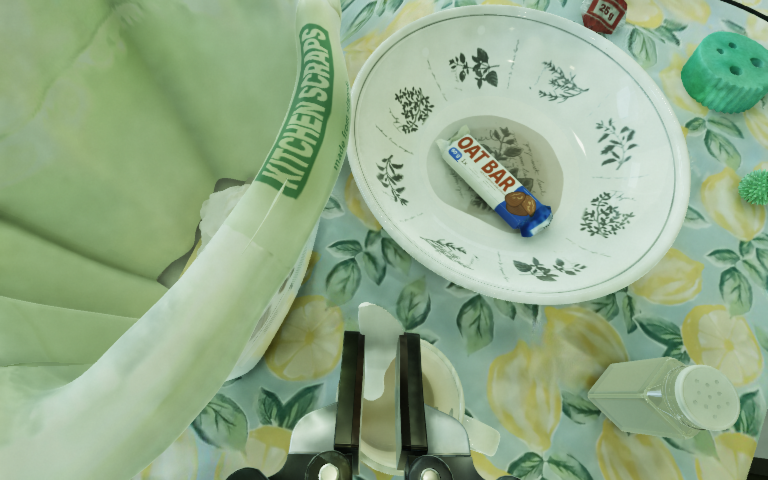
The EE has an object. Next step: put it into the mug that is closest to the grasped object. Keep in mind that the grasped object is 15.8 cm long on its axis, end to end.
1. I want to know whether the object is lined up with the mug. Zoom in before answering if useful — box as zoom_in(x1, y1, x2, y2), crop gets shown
zoom_in(250, 190, 540, 480)
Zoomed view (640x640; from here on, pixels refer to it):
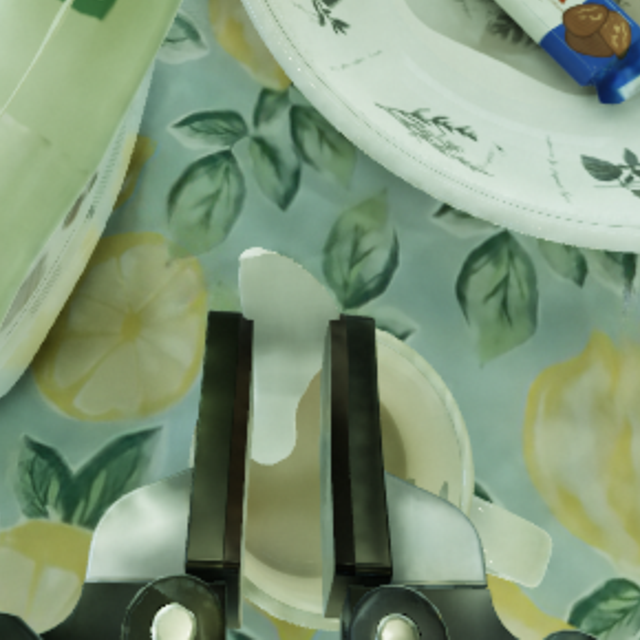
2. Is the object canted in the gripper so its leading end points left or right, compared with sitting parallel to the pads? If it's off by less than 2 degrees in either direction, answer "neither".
neither
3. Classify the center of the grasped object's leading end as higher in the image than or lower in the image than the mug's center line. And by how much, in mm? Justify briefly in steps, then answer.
Leading end at [267, 460], mug at [333, 464]
Gap along the axis ≈ 8.9 mm
Pushed straight in, it lands at [266, 461]
Its miss has a component of 2.8 px up in the image
Scale that way ≈ 3.74 px/mm
Offset = 2.8 / 3.74 = 0.7 mm
So: Higher, 0.7 mm
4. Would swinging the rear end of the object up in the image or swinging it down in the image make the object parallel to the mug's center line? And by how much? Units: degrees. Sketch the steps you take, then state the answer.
Leading end at [267, 460]
50 mm back along its center line: [271, 425]
If it were straight, that would be at [271, 457]
The difference has a component of 31.8 px up in the image
At about 4.7 px/mm, that's 31.8 / 4.7 = 6.8 mm
Its rear end leans asin(6.8 / 50) = 8° that way, so its leading end points down in the image
So: Down, 8 degrees
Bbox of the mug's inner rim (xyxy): [201, 329, 462, 613]
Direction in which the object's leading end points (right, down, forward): [-0.05, 0.51, 0.86]
